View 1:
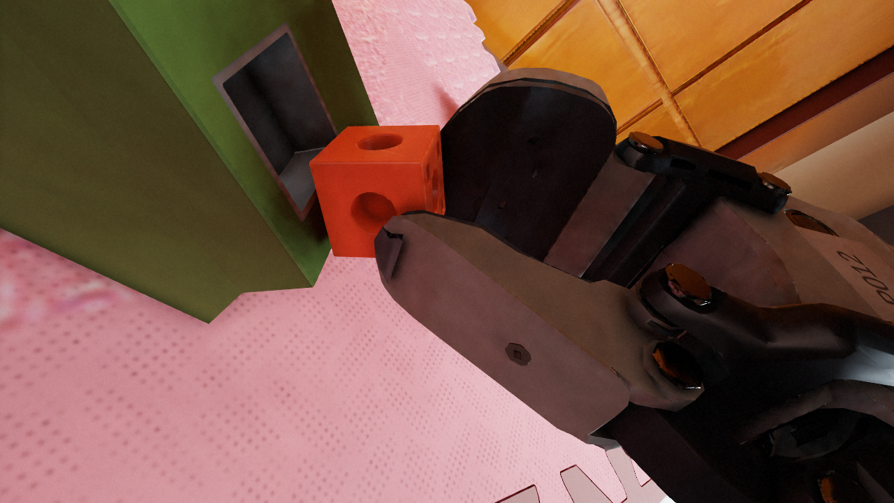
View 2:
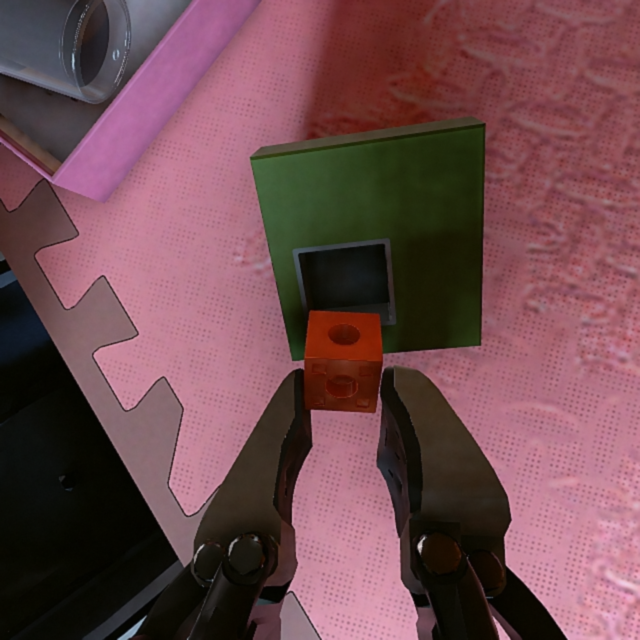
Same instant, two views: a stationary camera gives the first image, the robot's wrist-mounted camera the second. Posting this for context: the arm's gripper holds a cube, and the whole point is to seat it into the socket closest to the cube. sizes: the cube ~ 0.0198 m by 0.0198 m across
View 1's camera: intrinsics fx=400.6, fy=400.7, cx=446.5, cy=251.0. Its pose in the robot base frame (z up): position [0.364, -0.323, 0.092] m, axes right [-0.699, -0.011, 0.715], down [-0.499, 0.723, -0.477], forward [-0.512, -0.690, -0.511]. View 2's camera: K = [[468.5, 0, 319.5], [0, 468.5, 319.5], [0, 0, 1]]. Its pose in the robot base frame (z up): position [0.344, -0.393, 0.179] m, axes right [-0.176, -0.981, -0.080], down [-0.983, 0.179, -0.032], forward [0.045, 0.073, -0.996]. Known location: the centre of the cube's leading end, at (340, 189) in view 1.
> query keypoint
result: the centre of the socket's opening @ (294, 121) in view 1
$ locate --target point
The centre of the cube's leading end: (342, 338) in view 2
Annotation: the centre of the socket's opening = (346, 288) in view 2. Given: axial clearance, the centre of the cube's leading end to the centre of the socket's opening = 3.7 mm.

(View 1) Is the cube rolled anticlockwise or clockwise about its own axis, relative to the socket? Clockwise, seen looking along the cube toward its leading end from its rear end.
Clockwise

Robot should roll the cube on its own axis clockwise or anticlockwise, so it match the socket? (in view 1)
anticlockwise

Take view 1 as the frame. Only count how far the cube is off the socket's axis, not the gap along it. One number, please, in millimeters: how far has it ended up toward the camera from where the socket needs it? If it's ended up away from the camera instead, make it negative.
-4.2 mm

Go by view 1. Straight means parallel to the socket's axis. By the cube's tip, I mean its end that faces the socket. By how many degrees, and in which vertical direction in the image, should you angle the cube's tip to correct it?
8.3° down

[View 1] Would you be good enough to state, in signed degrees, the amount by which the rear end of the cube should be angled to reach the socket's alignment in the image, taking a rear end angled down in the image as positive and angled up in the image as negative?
-8.3°

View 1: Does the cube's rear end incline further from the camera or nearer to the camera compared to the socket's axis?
Further

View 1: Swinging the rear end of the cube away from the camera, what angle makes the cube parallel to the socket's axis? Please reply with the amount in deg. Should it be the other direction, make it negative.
-4.0

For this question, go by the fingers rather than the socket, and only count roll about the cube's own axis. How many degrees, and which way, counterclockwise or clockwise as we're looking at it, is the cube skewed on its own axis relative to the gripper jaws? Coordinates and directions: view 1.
7.2 degrees clockwise
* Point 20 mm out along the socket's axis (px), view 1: (394, 102)
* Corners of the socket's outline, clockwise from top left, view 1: (221, 84), (287, 31), (340, 145), (301, 213)
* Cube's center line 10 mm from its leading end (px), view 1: (387, 189)
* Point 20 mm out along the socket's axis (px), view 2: (344, 322)
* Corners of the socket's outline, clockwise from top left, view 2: (297, 253), (384, 243), (391, 320), (311, 328)
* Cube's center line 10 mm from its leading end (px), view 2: (342, 361)
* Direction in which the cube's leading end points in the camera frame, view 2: [0.05, -0.62, 0.78]
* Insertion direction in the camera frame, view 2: [0.07, -0.48, 0.87]
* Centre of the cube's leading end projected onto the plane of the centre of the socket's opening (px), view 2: (343, 331)
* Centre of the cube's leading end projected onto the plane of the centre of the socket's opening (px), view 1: (323, 192)

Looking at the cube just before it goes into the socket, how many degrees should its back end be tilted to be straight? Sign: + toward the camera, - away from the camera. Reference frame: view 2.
+9.1°

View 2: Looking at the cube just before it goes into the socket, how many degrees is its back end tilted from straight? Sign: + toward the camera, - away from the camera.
-9.1°
